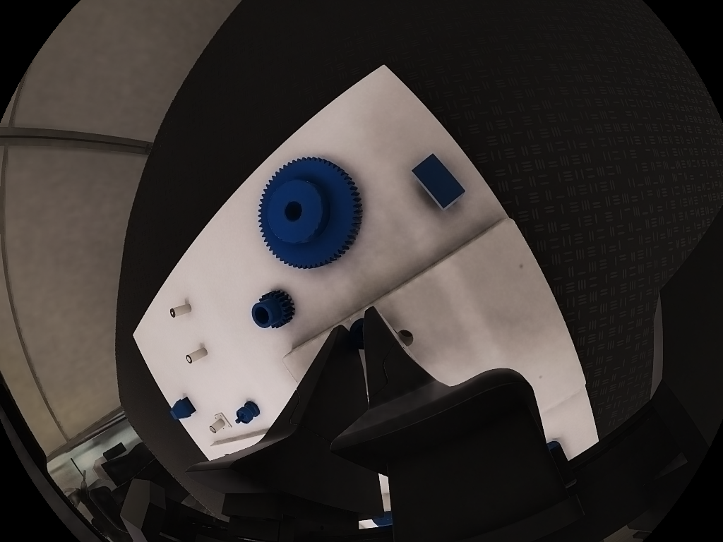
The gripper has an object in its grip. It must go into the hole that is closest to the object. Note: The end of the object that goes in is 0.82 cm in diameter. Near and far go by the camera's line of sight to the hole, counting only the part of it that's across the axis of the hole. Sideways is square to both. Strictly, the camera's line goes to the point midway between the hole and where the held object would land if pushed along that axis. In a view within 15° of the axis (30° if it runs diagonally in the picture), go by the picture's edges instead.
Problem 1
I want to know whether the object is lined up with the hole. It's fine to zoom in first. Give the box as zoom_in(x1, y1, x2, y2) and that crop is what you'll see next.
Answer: zoom_in(350, 300, 450, 400)
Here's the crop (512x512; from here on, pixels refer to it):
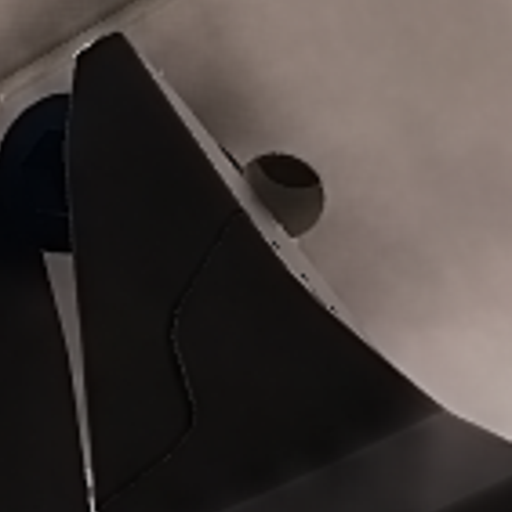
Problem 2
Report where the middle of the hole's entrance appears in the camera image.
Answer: (277, 197)
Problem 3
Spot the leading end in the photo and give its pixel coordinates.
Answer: (205, 187)
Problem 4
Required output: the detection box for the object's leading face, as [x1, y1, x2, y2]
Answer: [166, 144, 244, 229]
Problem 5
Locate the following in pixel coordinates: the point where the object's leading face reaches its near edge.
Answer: (226, 150)
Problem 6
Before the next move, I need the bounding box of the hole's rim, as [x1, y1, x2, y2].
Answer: [232, 154, 323, 238]
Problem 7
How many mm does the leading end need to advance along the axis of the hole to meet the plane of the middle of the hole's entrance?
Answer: 3 mm
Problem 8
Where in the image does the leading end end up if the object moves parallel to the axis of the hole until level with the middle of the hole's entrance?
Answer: (211, 174)
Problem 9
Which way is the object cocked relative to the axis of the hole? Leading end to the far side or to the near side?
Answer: far side
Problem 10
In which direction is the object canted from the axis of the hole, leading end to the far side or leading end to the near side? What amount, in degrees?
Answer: far side, 16 deg
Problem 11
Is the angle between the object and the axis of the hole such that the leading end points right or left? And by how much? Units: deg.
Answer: right, 21 deg
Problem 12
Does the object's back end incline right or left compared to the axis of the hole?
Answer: left
